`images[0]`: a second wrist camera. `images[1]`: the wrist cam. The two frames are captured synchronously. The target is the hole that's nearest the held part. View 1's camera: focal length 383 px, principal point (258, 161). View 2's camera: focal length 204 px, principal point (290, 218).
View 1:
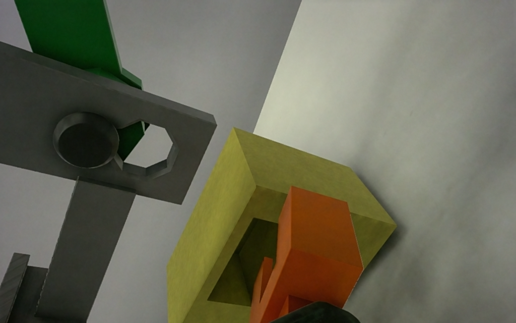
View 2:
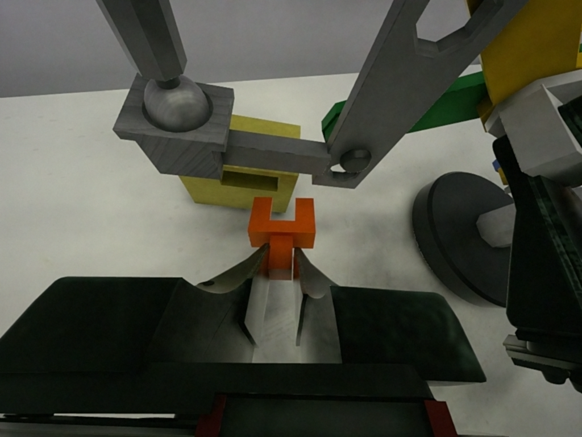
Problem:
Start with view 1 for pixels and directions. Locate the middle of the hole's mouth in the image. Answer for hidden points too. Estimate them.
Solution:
(252, 265)
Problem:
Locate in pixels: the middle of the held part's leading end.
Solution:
(297, 245)
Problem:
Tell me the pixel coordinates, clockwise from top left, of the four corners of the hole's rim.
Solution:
(253, 217), (301, 229), (252, 306), (206, 300)
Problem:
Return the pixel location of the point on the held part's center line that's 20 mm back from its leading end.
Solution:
(298, 283)
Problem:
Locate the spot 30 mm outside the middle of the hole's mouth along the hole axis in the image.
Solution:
(268, 322)
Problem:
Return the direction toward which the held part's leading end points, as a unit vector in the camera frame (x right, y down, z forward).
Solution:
[0.08, -0.42, 0.90]
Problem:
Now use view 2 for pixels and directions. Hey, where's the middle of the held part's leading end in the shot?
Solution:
(284, 206)
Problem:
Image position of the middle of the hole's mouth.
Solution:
(249, 181)
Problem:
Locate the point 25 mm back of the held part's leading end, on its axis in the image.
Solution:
(282, 229)
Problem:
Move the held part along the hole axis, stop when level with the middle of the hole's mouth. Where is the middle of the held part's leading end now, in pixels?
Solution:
(285, 185)
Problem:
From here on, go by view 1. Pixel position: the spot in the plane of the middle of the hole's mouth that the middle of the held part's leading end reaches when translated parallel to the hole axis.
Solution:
(282, 212)
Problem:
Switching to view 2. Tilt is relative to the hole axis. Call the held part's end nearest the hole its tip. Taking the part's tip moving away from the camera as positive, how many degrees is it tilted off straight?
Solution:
18°
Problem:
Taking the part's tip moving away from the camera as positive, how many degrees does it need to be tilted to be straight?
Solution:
-18°
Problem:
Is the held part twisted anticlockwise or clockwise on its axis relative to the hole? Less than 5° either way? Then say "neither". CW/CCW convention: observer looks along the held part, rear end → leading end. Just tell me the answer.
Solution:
Anticlockwise
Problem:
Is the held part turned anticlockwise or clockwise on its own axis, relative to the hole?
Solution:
Anticlockwise
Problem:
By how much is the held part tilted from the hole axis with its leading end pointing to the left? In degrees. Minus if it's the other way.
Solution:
-2
